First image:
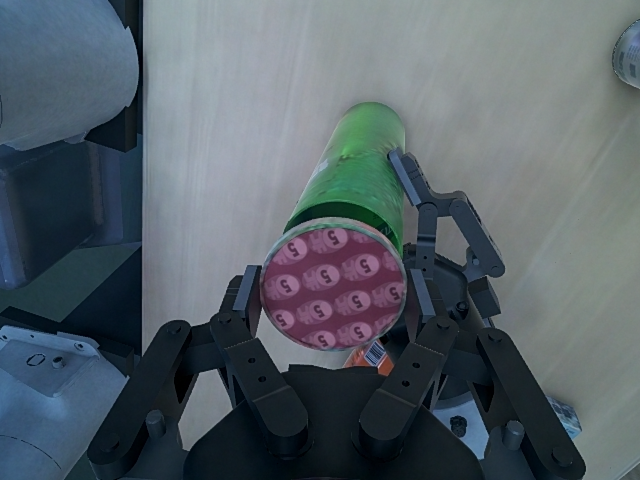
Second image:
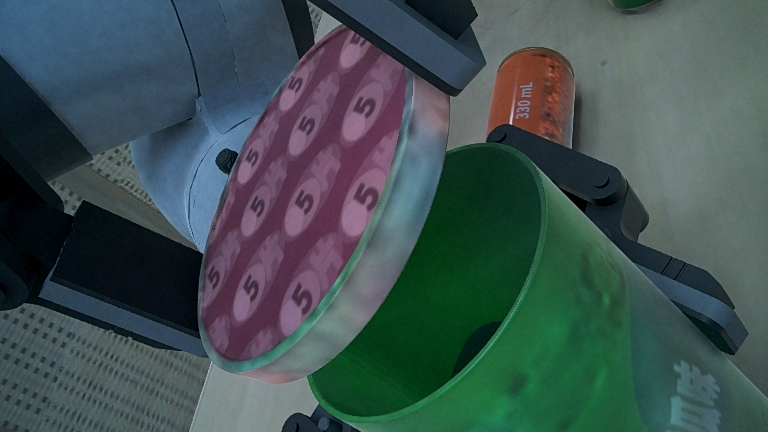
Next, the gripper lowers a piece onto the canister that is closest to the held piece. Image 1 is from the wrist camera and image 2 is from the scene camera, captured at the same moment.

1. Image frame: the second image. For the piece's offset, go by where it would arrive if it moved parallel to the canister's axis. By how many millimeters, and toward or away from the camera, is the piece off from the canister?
1 mm away from the camera.
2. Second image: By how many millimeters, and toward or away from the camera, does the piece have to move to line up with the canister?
1 mm toward the camera.
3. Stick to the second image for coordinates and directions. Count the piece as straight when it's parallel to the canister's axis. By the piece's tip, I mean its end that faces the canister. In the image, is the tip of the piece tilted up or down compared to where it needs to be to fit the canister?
up
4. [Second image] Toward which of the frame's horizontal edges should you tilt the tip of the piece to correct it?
Toward the bottom edge
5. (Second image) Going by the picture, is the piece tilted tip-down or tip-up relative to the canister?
tip-up
